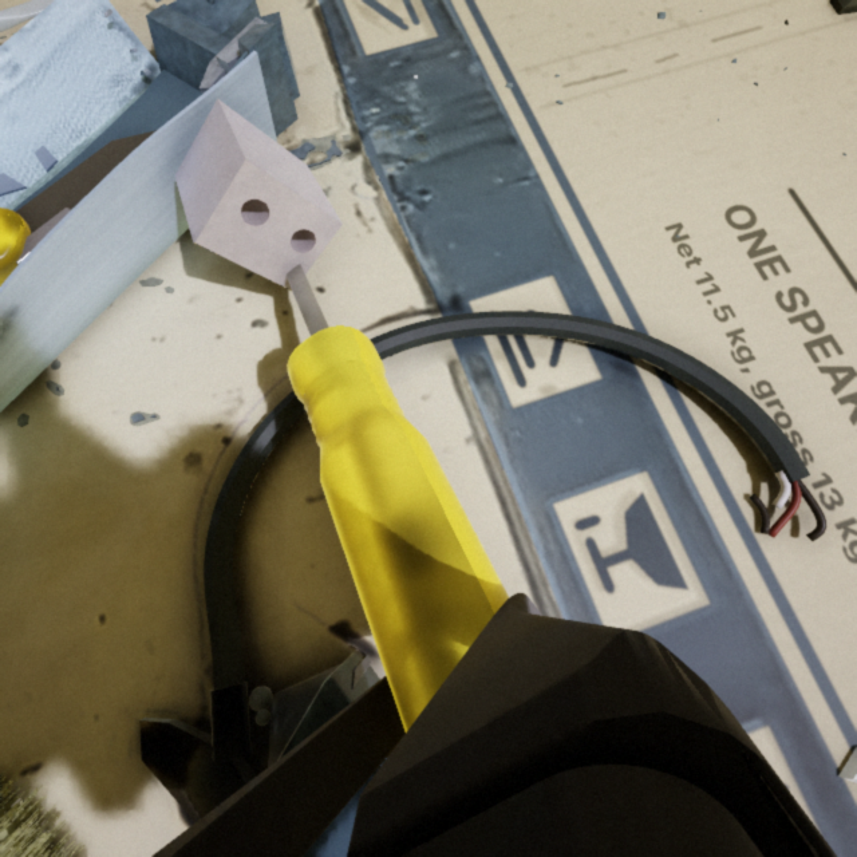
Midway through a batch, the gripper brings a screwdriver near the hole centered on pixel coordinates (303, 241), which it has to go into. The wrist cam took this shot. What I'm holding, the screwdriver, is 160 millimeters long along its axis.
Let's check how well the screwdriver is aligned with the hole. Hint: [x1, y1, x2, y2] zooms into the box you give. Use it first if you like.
[230, 190, 370, 330]
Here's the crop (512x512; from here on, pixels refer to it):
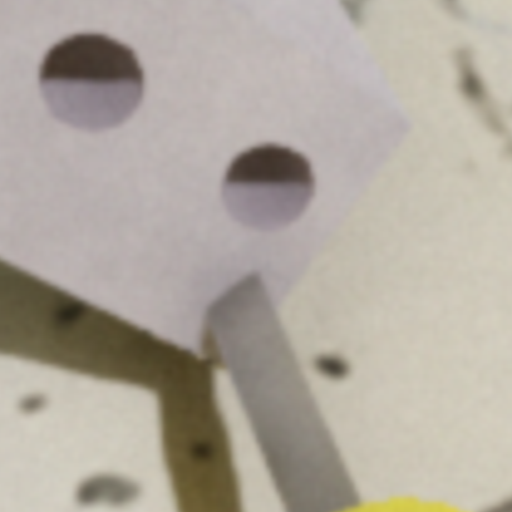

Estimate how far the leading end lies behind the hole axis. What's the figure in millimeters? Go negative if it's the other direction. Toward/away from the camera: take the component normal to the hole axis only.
+7.9

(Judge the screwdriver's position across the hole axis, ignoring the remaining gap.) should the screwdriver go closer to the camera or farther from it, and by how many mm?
closer to the camera, 7.9 mm

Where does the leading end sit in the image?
[231, 292]

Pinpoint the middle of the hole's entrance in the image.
[268, 188]

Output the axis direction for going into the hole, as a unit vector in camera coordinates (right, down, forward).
[-0.41, -0.74, 0.54]

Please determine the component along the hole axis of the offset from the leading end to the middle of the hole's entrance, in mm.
0.3 mm

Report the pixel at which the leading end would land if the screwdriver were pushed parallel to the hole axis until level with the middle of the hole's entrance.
[230, 290]

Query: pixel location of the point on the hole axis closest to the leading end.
[269, 190]

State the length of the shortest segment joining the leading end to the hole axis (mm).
10.7 mm
